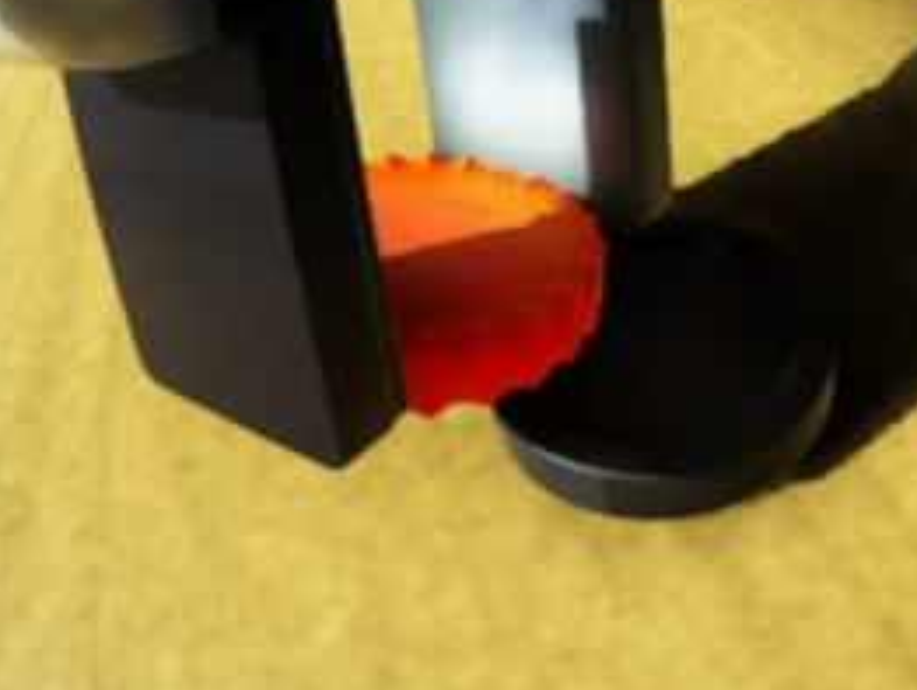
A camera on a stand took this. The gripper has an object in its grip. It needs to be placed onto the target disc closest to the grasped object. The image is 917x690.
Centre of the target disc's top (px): (656, 329)
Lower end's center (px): (408, 299)
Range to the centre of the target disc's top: 8.2 cm
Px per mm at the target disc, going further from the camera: 8.2
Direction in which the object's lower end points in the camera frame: [0.01, 0.93, 0.38]
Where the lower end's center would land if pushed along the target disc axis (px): (431, 367)
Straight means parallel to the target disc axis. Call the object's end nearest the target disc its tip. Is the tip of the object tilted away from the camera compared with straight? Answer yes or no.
no
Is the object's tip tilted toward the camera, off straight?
Yes.
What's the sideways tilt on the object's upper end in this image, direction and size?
Right, 10°
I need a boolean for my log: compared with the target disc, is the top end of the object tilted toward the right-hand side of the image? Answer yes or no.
yes
